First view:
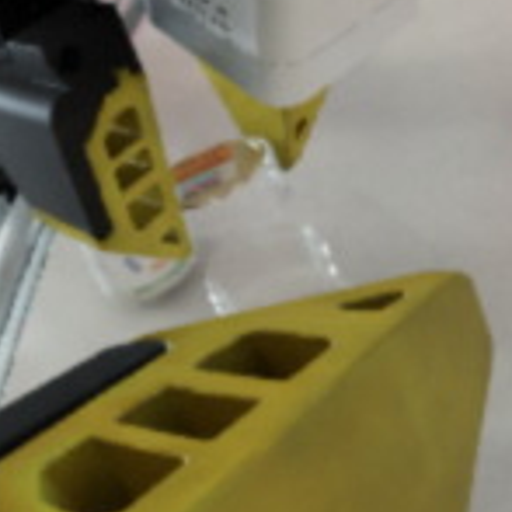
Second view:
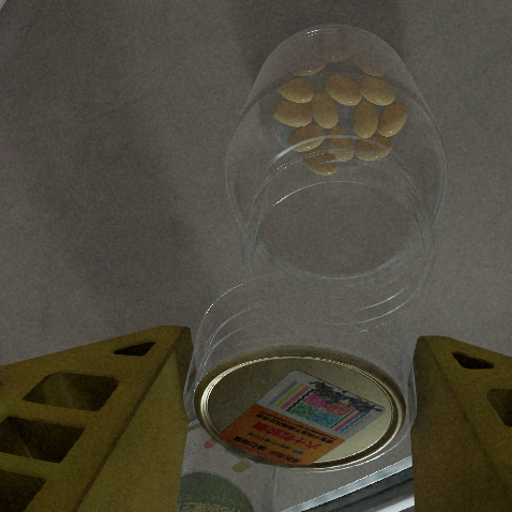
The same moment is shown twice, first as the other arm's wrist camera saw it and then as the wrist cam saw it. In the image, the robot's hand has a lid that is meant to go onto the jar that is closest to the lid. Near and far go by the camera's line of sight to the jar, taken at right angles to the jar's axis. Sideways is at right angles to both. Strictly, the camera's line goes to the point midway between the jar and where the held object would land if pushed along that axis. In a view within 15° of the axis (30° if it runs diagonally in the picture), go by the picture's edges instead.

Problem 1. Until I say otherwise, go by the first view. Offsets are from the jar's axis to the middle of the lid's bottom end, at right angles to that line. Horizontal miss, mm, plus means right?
-4.2 mm
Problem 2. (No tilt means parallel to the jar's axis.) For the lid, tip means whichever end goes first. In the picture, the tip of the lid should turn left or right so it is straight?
left
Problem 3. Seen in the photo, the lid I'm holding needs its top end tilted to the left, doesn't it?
No
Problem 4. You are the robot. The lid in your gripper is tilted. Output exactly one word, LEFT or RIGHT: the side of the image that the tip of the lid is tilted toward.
RIGHT
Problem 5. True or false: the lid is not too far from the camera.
False
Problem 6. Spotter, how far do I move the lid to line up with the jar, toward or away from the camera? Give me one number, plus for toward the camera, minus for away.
+18.1 mm
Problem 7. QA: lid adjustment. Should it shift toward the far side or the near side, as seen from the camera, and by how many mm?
Near side, 18.1 mm
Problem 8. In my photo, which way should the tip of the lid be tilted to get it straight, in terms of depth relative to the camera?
Away from the camera
